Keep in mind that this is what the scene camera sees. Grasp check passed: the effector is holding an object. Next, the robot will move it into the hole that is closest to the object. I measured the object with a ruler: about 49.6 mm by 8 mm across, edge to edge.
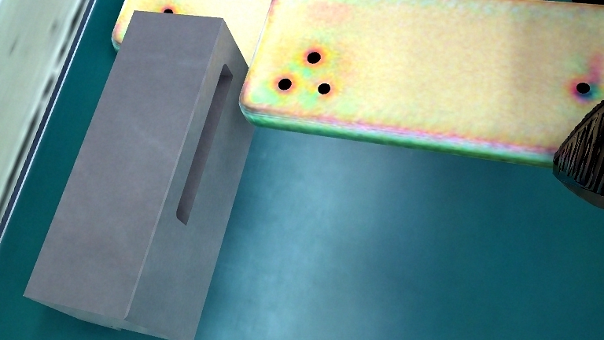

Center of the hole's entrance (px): [205, 141]
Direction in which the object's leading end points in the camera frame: [-0.95, -0.15, 0.28]
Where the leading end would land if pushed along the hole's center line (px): [236, 47]
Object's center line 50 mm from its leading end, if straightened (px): [419, 65]
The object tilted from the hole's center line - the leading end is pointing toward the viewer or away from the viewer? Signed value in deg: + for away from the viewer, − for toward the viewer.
0
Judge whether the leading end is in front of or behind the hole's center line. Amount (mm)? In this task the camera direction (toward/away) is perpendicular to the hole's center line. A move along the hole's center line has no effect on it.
Behind, 15.4 mm
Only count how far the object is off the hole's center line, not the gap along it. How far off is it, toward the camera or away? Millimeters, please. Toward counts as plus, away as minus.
-15.4 mm
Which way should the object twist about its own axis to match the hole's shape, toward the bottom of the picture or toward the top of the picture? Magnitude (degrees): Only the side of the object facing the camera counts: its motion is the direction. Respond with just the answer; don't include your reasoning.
Down, 2°
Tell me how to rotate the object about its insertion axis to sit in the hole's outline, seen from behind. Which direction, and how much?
Counterclockwise, 2 degrees
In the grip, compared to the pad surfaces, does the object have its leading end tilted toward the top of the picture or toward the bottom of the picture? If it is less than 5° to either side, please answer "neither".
neither
